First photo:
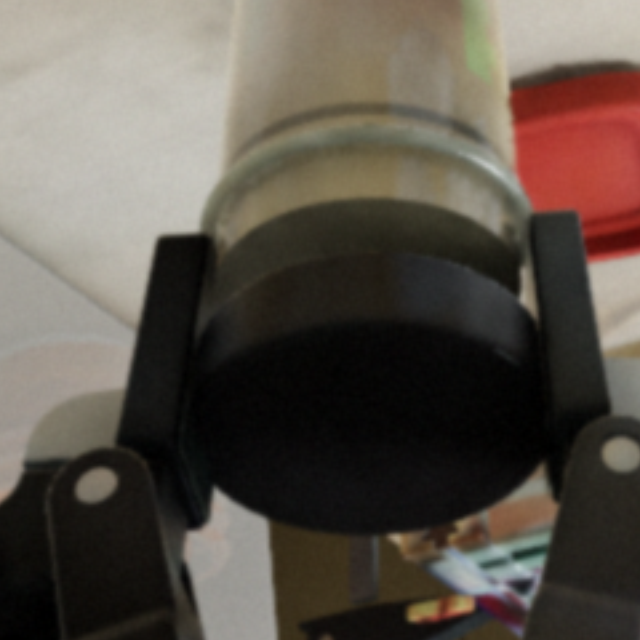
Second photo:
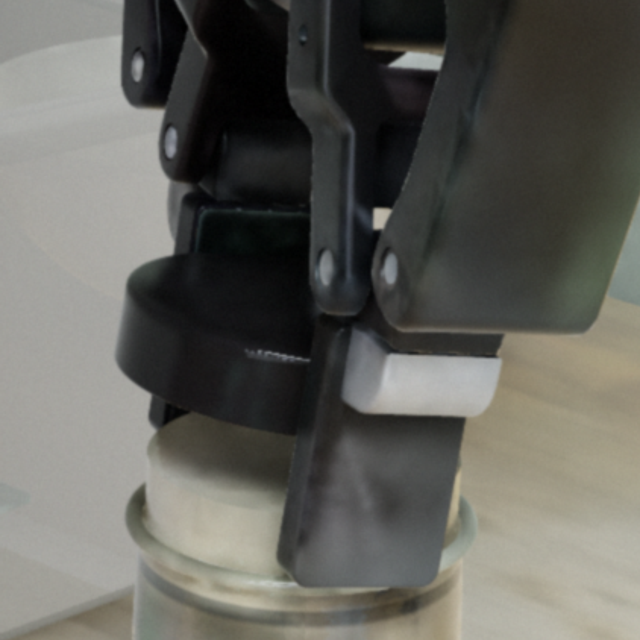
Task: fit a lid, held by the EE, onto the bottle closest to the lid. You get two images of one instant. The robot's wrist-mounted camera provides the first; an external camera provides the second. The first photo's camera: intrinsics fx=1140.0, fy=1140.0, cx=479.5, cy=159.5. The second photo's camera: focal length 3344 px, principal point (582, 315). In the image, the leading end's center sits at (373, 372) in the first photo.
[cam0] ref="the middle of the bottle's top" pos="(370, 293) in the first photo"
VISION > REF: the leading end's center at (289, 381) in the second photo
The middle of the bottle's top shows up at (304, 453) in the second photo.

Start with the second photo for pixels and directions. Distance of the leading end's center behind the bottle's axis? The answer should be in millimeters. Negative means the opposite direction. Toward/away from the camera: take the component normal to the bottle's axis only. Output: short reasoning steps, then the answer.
The second photo: leading end at (289, 381), bottle at (304, 453)
The first photo: leading end at (373, 372), bottle at (370, 293)
Let g be the gap along the axis, d the offset away from the second photo's camera, and s the offset to the right in the second photo
s ≈ -2.6 mm
In the second photo it looks 10.2 mm out along the axis: 0.93 g + 0.37 d = 10.2
In the first photo it looks 0.4 mm across the axis (right is positive): -0.95 d + 0.3 s = 0.4
Solving: g = 11.5 mm, d = -1.2 mm
So: -1.2

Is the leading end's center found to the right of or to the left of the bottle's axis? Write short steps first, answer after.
Leading end at (289, 381), bottle at (304, 453)
Gap along the axis ≈ 11.5 mm
Pushed straight on, it lands at (286, 456)
Its miss has a component of 18.6 px to the left
Scale that way ≈ 7.02 px/mm
Offset = 18.6 / 7.02 = 2.6 mm
So: Left

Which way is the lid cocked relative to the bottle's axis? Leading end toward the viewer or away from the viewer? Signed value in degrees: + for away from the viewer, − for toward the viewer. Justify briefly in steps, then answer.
Leading end at (289, 381)
10 mm back along its center line: (300, 314)
If it were straight, that would be at (291, 314)
The difference has a component of 1.2 px away from the viewer
At about 2.34 px/mm, that's 1.2 / 2.34 = 0.5 mm
Its rear end leans asin(0.5 / 10) = 3° that way, so its leading end points toward the viewer
So: -3

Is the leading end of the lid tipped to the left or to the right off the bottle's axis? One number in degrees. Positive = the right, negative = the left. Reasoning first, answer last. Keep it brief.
Leading end at (289, 381)
10 mm back along its center line: (300, 314)
If it were straight, that would be at (291, 314)
The difference has a component of 8.9 px to the right
At about 7.13 px/mm, that's 8.9 / 7.13 = 1.2 mm
Its rear end leans asin(1.2 / 10) = 7° that way, so its leading end points to the left
So: -7
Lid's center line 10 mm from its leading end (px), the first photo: (373, 431)
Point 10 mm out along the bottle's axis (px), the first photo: (370, 352)
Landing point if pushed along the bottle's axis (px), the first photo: (373, 304)

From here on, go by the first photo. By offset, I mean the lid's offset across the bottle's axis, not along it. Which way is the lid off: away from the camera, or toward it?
away

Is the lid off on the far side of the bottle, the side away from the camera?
Yes
